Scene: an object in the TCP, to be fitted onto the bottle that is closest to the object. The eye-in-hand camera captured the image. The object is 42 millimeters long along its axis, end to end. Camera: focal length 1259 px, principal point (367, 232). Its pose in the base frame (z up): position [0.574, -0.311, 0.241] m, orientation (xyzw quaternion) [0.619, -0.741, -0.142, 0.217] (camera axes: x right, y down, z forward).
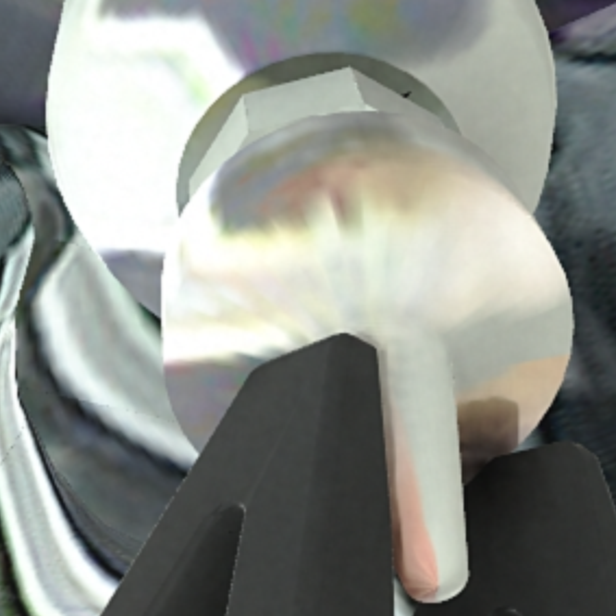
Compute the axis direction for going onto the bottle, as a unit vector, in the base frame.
[0.00, 0.00, -1.00]
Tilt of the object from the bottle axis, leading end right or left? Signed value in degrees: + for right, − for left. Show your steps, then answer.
Leading end at (352, 282)
30 mm back along its center line: (408, 479)
If it were straight, that would be at (404, 479)
The difference has a component of 3.7 px right
At about 12.87 px/mm, that's 3.7 / 12.87 = 0.3 mm
Its back end leans asin(0.3 / 30) = 1° that way, so its leading end points left
=> -1
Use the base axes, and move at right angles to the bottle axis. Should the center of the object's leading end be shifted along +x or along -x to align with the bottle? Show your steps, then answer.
Move right ≈ -0.4 mm, along [0.07, -1.00, 0.00]
Move to the far side ≈ 2.8 mm, along [-1.00, -0.07, 0.00]
x: -0.4 × 0.07 + 2.8 × -1.0 = -2.8 mm
=> -x
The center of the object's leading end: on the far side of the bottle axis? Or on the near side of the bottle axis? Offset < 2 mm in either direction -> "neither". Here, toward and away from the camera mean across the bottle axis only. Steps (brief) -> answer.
Leading end at (352, 282), bottle at (336, 237)
Gap along the axis ≈ 14.1 mm
Pushed straight on, it lands at (334, 215)
Its miss has a component of 22.3 px to the near side
Scale that way ≈ 8.02 px/mm
Offset = 22.3 / 8.02 = 2.8 mm
=> Near side
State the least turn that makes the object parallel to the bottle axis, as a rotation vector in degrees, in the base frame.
[-1, 0, 0]
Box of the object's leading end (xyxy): [162, 108, 535, 432]
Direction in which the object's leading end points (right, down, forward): [-0.16, -0.48, 0.87]
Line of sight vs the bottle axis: 30°
